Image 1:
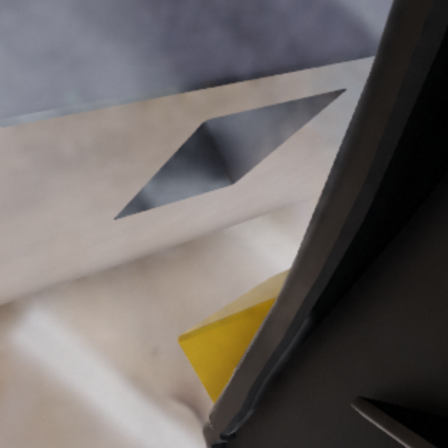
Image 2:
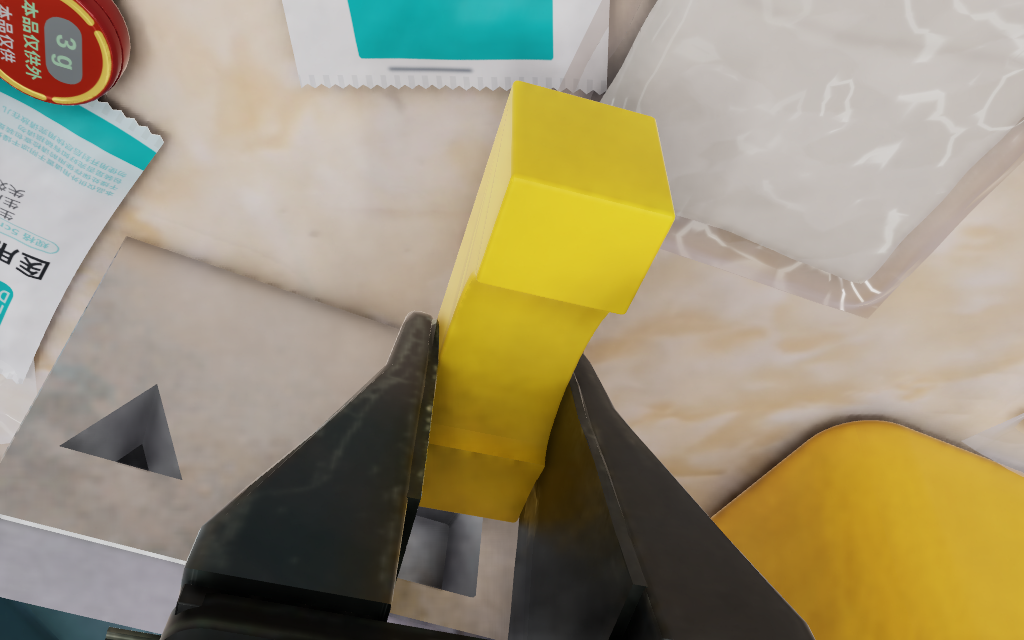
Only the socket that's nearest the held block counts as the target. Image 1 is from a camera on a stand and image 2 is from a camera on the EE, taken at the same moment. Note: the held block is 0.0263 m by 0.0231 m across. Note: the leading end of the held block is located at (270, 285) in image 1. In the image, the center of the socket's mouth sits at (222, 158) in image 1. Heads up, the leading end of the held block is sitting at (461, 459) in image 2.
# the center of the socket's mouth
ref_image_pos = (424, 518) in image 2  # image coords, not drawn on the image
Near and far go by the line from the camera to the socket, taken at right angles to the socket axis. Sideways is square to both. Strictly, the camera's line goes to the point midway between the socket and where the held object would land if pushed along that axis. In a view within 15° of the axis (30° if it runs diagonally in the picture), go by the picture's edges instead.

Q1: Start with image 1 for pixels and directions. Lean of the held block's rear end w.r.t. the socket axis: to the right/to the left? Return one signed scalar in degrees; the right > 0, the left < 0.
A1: 4

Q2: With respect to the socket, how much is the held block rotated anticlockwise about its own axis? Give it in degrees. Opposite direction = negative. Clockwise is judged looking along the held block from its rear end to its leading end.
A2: 2

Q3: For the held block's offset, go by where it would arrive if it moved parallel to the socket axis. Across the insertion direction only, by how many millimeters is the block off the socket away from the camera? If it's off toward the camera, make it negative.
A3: +1.8 mm

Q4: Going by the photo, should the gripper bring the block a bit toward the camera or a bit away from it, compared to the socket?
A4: A bit toward the camera, 1.8 mm.

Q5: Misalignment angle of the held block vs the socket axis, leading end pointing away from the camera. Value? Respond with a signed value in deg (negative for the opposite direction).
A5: -7

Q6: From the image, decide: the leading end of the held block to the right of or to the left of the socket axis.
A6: Left

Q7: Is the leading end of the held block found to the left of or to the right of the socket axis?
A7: Left

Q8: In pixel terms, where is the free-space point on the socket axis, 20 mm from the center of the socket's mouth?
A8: (281, 278)

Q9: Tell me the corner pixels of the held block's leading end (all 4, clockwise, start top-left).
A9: (173, 338), (269, 277), (382, 225), (272, 298)

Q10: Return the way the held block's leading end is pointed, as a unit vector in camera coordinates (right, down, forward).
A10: [-0.50, -0.86, 0.03]

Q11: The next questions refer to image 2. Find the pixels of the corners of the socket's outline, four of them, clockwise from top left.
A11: (376, 443), (486, 477), (475, 598), (351, 565)

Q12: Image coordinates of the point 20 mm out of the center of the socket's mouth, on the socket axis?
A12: (458, 470)

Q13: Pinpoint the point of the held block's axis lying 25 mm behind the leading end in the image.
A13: (494, 377)

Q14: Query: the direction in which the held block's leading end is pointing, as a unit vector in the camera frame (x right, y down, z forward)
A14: [-0.28, 0.69, 0.66]

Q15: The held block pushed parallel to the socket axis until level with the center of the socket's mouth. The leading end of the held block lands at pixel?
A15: (426, 508)

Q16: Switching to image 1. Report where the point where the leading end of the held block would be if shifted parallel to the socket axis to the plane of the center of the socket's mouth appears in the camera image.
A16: (212, 167)
